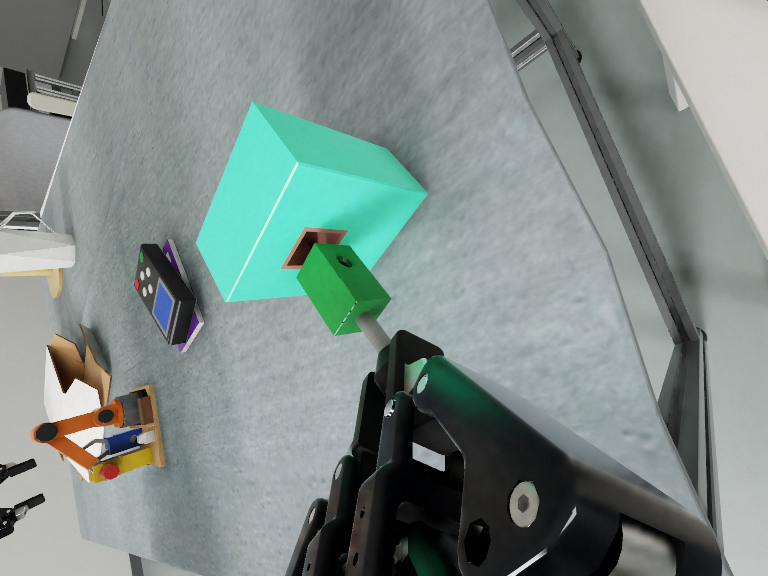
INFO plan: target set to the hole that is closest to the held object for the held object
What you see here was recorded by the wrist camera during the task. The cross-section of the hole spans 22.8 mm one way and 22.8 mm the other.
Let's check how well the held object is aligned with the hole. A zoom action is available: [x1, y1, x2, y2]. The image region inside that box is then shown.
[240, 190, 420, 370]
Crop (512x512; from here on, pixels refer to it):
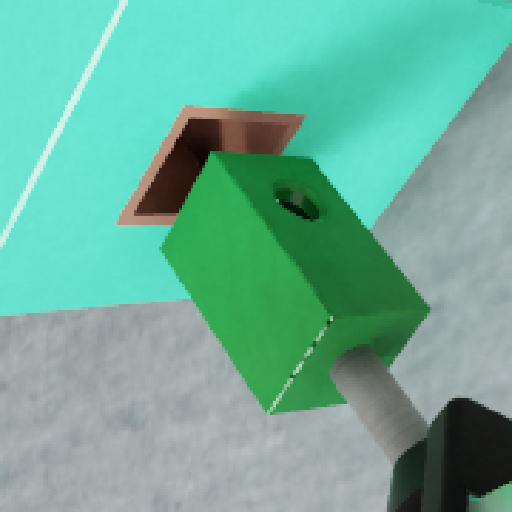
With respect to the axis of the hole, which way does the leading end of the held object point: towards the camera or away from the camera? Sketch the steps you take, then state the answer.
If it were straight, the held object would be seen about 58° from end-on
It's seen about 53° from end-on
Its tail end leans 58 - 53 = 5° towards the camera, so its leading end points away from the camera
Answer: away
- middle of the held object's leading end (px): (236, 202)
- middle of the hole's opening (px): (212, 169)
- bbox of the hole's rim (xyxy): [132, 117, 290, 215]
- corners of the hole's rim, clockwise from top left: (189, 117), (290, 124), (232, 213), (132, 215)
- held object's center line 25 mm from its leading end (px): (309, 304)
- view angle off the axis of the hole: 56°
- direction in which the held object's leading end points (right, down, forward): [-0.55, -0.69, 0.47]
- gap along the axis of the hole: 8.5 mm
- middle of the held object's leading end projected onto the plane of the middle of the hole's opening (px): (213, 168)
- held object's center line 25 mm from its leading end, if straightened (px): (309, 310)
